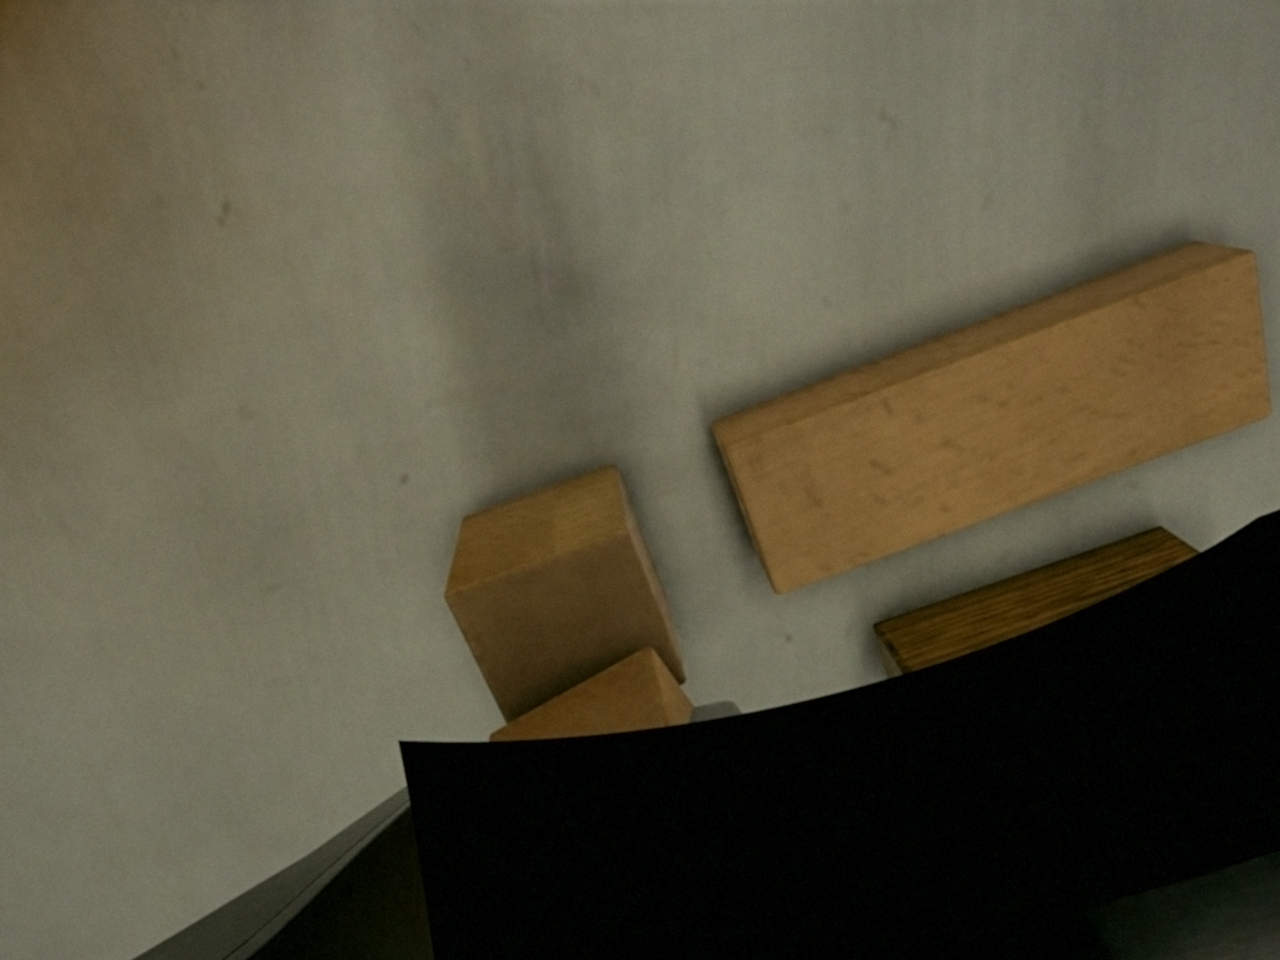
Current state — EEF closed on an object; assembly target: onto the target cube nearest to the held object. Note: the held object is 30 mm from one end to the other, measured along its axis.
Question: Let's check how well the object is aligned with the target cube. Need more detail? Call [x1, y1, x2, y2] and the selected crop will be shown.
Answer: [360, 360, 920, 920]
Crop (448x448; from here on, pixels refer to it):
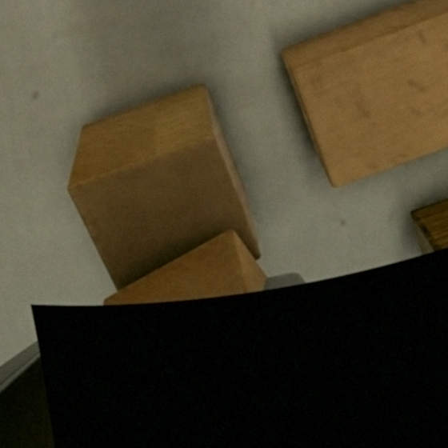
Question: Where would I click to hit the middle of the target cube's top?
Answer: (167, 225)
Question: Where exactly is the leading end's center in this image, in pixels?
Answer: (205, 312)
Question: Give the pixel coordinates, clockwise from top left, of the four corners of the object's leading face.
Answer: (101, 298), (232, 225), (302, 325), (180, 390)
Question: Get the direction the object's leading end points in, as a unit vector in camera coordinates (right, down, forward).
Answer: [-0.11, -0.40, 0.91]
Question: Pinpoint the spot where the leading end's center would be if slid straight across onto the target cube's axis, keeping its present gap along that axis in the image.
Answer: (167, 233)
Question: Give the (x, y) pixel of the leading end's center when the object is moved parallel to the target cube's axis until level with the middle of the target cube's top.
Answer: (204, 302)
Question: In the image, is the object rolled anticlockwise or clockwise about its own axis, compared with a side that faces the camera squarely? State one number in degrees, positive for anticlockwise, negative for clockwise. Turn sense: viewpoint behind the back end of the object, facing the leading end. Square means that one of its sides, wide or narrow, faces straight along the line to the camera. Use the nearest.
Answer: 25
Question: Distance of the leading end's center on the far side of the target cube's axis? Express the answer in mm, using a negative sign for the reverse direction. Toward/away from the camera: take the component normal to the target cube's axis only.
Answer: 19
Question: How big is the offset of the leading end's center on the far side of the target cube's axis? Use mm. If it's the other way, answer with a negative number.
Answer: 19
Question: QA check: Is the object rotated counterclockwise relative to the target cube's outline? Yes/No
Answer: Yes
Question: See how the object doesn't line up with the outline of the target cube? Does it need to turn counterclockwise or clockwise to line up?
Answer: clockwise
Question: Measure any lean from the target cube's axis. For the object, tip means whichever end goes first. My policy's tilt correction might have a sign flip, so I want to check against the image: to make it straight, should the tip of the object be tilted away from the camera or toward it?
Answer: The tip should be tilted away from the camera.
